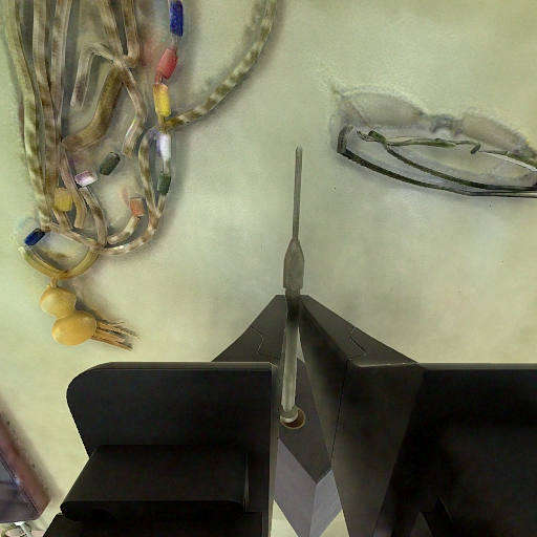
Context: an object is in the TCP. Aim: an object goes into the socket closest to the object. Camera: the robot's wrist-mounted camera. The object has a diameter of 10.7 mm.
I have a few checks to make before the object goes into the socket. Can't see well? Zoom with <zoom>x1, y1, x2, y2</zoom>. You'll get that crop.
<zoom>210, 340, 360, 490</zoom>
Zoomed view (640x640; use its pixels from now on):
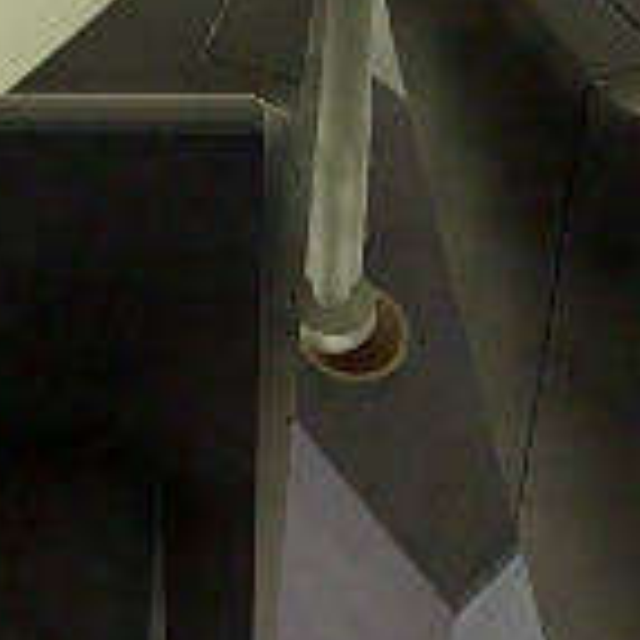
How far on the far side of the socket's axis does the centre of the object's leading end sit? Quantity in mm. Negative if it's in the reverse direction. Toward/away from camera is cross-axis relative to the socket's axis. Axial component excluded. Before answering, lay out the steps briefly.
Leading end at [329, 321], socket at [351, 328]
Gap along the axis ≈ 8.1 mm
Pushed straight in, it lands at [326, 372]
Its miss has a component of 47.8 px toward the camera
Scale that way ≈ 7.33 px/mm
Offset = 47.8 / 7.33 = 6.5 mm
So: -6.5
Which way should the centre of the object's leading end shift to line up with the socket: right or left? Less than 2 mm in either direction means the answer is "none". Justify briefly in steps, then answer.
Leading end at [329, 321], socket at [351, 328]
Gap along the axis ≈ 8.1 mm
Pushed straight in, it lands at [326, 372]
Its miss has a component of 22.4 px left
Scale that way ≈ 8.22 px/mm
Offset = 22.4 / 8.22 = 2.7 mm
So: right
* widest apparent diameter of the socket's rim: 102 px
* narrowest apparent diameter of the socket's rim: 87 px
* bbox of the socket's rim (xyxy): [301, 285, 402, 374]
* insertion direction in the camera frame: [-0.02, 0.95, 0.32]
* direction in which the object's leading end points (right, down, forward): [-0.01, 0.95, 0.32]
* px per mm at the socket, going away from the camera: 7.0
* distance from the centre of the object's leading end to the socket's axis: 7.1 mm
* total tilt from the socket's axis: 1 degree
